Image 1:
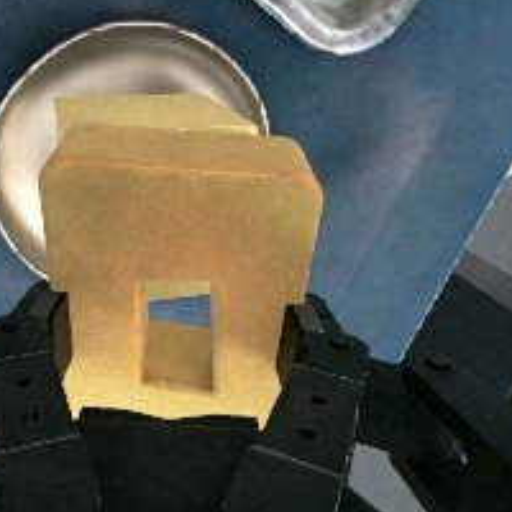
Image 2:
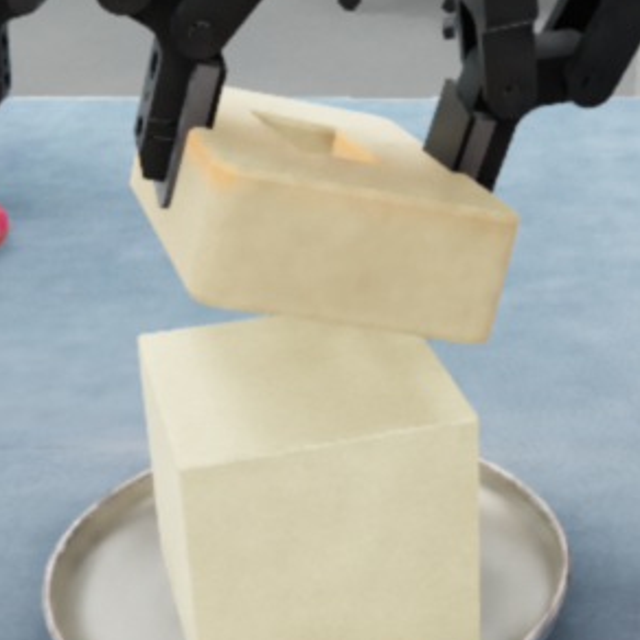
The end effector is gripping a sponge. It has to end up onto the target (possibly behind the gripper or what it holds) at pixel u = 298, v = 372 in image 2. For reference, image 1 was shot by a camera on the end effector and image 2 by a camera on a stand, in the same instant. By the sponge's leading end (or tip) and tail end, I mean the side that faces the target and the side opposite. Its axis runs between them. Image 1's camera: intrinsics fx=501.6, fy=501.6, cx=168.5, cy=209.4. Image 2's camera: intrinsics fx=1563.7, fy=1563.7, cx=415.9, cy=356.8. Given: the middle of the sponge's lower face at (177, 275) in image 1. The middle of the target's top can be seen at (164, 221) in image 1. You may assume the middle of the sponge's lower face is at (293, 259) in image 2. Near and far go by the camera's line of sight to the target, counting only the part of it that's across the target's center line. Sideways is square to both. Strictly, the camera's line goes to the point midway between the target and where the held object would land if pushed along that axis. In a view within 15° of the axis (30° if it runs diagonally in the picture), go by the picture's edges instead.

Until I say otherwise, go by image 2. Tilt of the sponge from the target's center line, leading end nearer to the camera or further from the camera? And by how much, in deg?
Nearer, 9°
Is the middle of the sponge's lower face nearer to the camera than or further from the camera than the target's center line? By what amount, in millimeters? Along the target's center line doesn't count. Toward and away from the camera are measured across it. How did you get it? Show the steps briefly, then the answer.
Image 2: leading end at (293, 259), target at (298, 372)
Image 1: leading end at (177, 275), target at (164, 221)
Let g be the gap along the axis, d the offset away from image 2's camera, and s the offset to the right in image 2
s ≈ 0.5 mm
In image 2 it looks 27.3 mm out along the axis: 0.89 g + 0.46 d = 27.3
In image 1 it looks -5.3 mm across the axis (right is positive): -0.63 d - 0.78 s = -5.3
Solving: g = 26.6 mm, d = 7.8 mm
=> Further, 7.8 mm
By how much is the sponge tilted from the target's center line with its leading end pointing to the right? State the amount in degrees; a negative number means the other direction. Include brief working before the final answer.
Leading end at (293, 259)
30 mm back along its center line: (320, 138)
If it were straight, that would be at (286, 140)
The difference has a component of 33.9 px to the right
At about 4.28 px/mm, that's 33.9 / 4.28 = 7.9 mm
Its tail end leans asin(7.9 / 30) = 15° that way, so its leading end points to the left
=> -15
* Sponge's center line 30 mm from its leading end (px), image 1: (173, 339)
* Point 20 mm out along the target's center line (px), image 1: (178, 245)
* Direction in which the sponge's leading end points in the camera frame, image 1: [0.05, -0.48, 0.88]
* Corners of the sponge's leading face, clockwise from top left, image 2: (126, 184), (367, 223), (493, 349), (192, 308)
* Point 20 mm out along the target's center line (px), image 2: (294, 298)
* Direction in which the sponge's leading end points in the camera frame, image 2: [-0.23, 0.93, 0.28]
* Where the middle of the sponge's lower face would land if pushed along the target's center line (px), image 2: (299, 357)
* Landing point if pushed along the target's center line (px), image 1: (158, 240)
